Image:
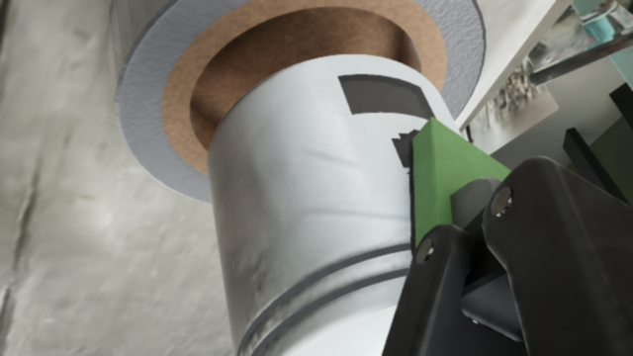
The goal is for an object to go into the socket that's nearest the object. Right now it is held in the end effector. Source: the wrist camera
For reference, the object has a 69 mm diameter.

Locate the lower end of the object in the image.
x=330, y=156

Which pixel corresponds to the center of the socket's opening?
x=308, y=100

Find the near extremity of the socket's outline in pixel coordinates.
x=280, y=15

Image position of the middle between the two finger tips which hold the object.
x=369, y=245

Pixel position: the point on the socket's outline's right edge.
x=421, y=64

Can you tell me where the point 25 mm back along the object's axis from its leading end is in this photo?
x=352, y=223

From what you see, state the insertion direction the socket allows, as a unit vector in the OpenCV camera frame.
[-0.24, -0.78, 0.57]

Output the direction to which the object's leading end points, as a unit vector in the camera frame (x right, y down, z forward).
[-0.20, -0.70, 0.69]

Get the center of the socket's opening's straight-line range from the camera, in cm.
21.5 cm

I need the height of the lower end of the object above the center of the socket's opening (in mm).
22 mm

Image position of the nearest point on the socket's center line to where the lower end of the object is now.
x=326, y=157

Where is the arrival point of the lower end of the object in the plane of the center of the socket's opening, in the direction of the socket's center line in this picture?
x=312, y=100

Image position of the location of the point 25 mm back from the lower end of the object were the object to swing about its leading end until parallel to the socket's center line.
x=354, y=230

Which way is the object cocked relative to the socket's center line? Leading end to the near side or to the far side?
far side

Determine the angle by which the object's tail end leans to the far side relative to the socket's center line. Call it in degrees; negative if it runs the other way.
-8

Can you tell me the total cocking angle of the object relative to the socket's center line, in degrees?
8°
